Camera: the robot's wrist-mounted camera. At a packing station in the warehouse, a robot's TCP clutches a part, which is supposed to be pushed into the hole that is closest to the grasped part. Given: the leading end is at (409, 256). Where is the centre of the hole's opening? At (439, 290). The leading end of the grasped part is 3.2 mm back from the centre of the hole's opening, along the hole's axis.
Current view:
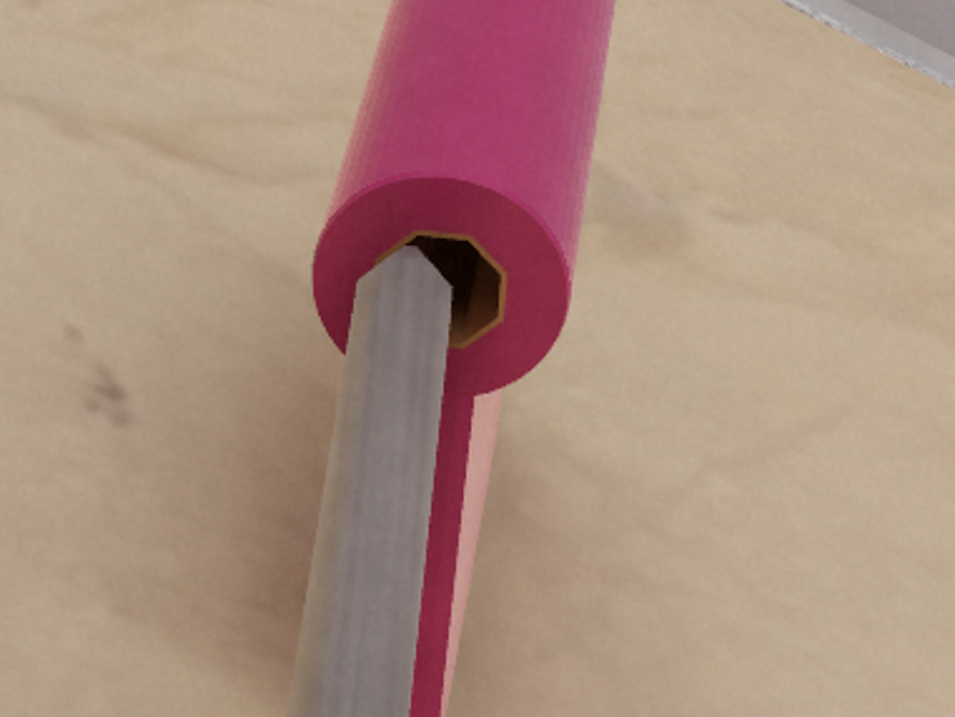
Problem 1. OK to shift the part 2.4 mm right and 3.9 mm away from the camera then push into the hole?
Not yet. Swing the part's rear end 3° left and 2° away from the camera, pivoting on its leading end. Then make that move, and slide it straight in.

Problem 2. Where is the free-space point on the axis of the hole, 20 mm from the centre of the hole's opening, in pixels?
(401, 456)

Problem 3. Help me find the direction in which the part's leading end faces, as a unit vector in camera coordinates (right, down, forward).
[0.03, -0.46, 0.89]

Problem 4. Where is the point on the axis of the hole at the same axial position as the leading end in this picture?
(434, 314)

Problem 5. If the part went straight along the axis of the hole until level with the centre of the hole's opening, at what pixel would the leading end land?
(415, 232)
